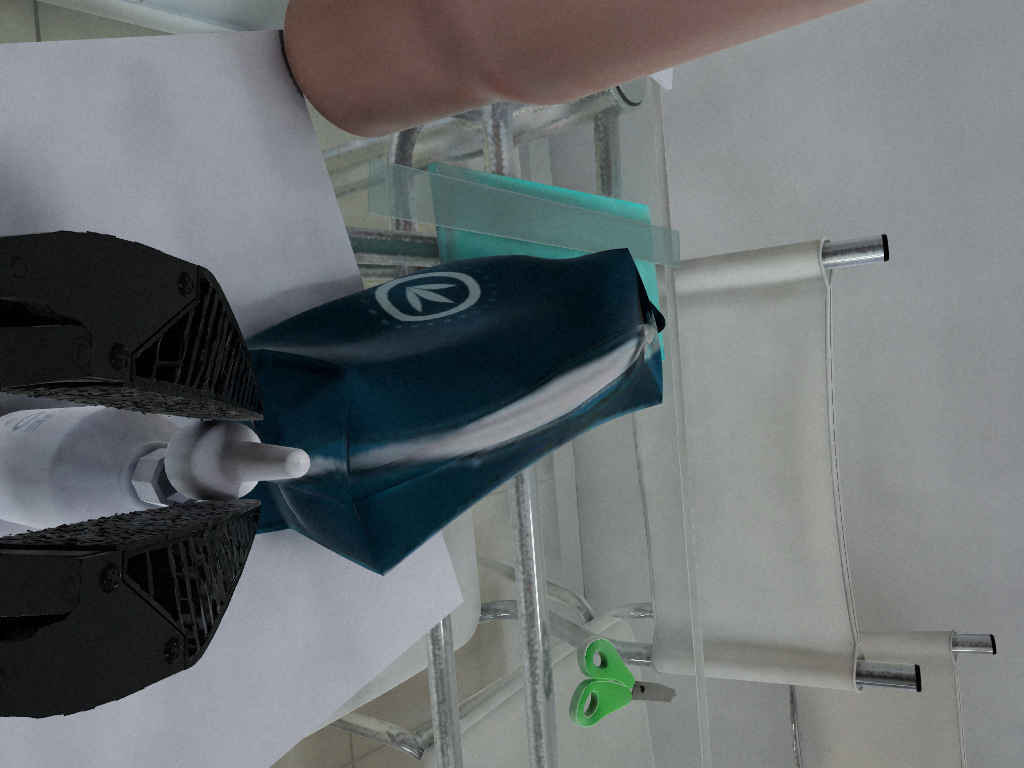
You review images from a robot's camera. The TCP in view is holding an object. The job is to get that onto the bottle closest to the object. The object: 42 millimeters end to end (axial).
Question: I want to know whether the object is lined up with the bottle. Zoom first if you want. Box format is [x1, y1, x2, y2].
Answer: [70, 290, 330, 550]
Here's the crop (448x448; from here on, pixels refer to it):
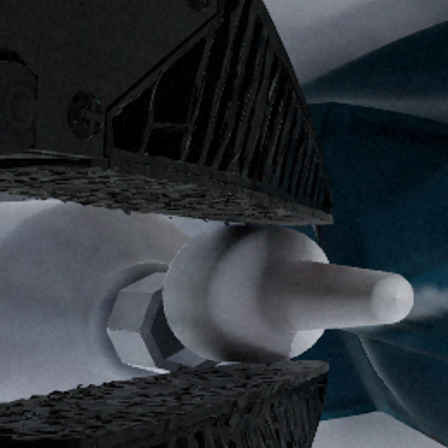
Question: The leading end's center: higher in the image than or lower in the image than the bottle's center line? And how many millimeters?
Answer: 5.0 mm higher
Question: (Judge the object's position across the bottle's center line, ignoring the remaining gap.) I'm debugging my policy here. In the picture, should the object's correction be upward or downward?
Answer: Downward
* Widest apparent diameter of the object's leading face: 138 px
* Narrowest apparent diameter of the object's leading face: 128 px
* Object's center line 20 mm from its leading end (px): [300, 295]
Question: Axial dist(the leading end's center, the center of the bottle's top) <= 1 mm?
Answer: No
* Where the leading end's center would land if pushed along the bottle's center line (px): [214, 292]
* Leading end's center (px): [226, 292]
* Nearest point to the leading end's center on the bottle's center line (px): [203, 326]
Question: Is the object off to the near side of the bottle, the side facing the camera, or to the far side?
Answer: far
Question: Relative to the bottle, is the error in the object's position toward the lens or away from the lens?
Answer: Away from the lens
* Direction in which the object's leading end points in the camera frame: [-0.75, 0.05, 0.66]
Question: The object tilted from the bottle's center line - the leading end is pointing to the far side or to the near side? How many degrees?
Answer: 1° to the near side
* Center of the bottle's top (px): [191, 325]
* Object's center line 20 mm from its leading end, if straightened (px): [298, 296]
